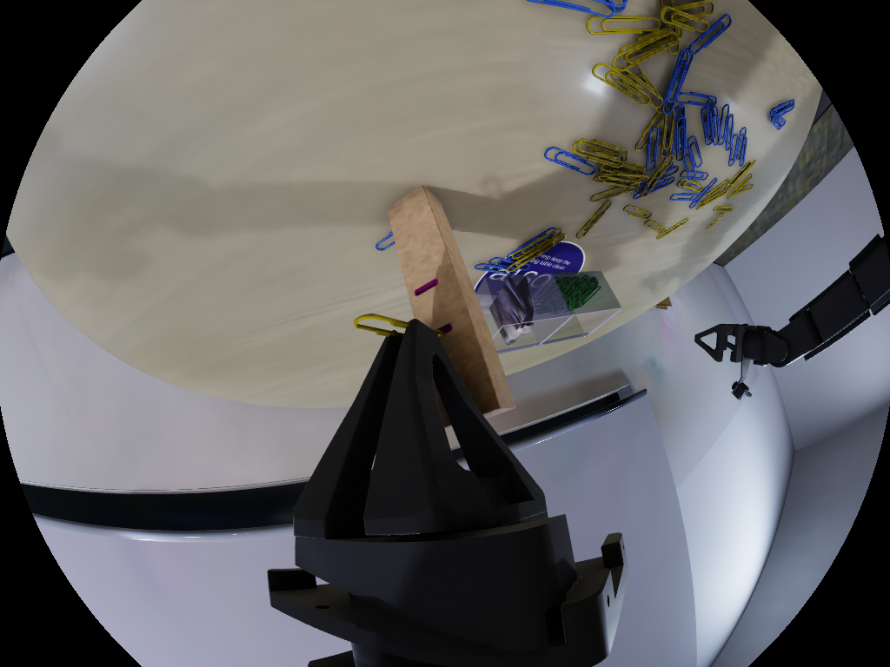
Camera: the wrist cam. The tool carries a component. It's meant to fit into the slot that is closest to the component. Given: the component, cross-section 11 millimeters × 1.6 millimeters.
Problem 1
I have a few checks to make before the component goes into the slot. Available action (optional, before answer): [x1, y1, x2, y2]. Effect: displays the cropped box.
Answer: [380, 280, 480, 380]
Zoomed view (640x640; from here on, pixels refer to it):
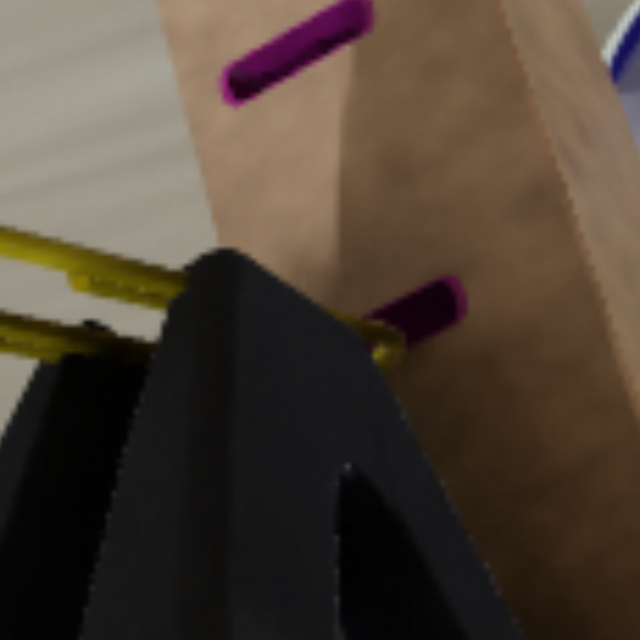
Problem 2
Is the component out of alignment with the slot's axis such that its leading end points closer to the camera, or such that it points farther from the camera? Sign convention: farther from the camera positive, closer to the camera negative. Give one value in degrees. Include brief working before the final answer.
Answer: Leading end at [369, 371]
30 mm back along its center line: [98, 314]
If it were straight, that would be at [100, 269]
The difference has a component of 13.9 px closer to the camera
At about 12.95 px/mm, that's 13.9 / 12.95 = 1.1 mm
Its tail end leans asin(1.1 / 30) = 2° that way, so its leading end points farther from the camera
Answer: 2
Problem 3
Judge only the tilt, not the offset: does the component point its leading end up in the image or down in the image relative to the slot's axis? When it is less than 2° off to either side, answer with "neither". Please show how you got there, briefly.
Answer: Leading end at [369, 371]
30 mm back along its center line: [98, 314]
If it were straight, that would be at [100, 269]
The difference has a component of 42.0 px down in the image
At about 17.3 px/mm, that's 42.0 / 17.3 = 2.4 mm
Its tail end leans asin(2.4 / 30) = 5° that way, so its leading end points up in the image
Answer: Up
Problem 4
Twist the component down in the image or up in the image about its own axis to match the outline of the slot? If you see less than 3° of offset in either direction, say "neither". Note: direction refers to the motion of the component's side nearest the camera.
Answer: neither
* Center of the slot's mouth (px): [379, 335]
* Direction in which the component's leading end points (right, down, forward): [0.50, 0.12, 0.86]
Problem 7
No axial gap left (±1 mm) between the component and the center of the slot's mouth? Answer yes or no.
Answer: Yes
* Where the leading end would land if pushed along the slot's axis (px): [370, 371]
